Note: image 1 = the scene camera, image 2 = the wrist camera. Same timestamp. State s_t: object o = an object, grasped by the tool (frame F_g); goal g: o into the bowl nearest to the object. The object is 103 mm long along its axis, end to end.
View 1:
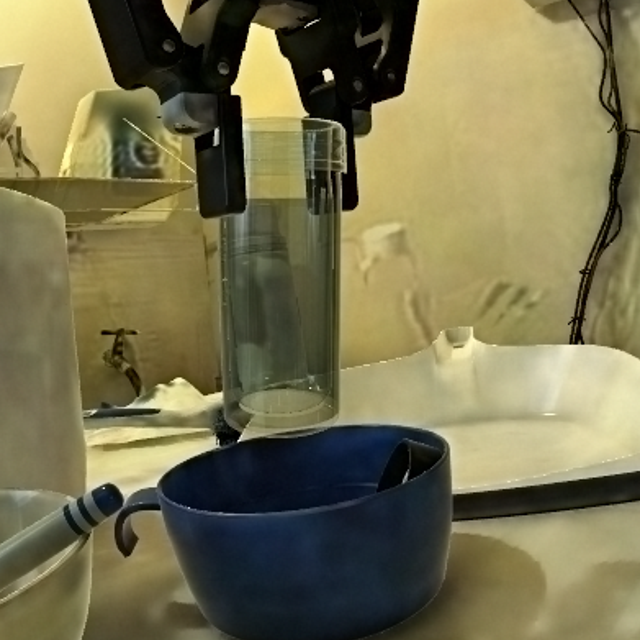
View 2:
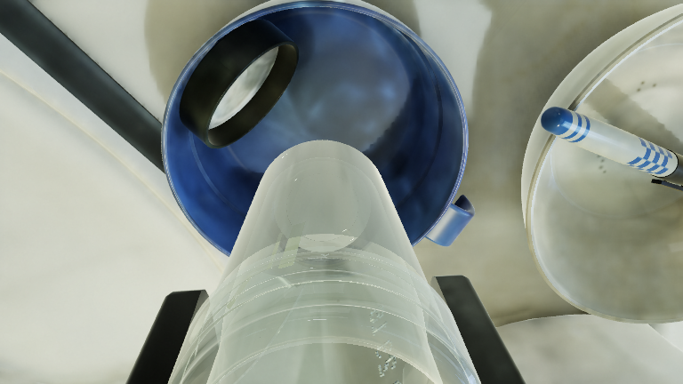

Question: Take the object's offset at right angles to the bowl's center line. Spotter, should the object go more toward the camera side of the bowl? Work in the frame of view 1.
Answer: Yes

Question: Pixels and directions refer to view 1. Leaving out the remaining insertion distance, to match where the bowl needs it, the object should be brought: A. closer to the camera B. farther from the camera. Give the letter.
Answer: A

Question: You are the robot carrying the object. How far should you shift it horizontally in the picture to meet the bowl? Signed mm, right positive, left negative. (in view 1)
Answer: +4.6 mm

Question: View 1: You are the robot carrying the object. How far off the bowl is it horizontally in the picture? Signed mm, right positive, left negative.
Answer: -4.6 mm

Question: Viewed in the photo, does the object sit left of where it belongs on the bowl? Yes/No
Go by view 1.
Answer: Yes

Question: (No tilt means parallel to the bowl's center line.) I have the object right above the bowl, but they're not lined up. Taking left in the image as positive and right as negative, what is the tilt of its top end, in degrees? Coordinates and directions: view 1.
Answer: -7°

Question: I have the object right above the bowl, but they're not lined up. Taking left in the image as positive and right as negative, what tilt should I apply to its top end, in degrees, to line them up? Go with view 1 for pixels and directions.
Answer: 7°

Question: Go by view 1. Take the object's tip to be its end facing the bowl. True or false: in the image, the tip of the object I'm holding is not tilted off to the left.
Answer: False

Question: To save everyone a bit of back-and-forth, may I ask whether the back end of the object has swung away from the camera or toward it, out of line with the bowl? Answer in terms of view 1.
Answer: Toward

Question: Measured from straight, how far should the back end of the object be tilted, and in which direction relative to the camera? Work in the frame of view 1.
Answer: 10°, away from the camera

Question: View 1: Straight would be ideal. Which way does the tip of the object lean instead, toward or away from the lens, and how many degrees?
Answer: Away from the lens, 10°
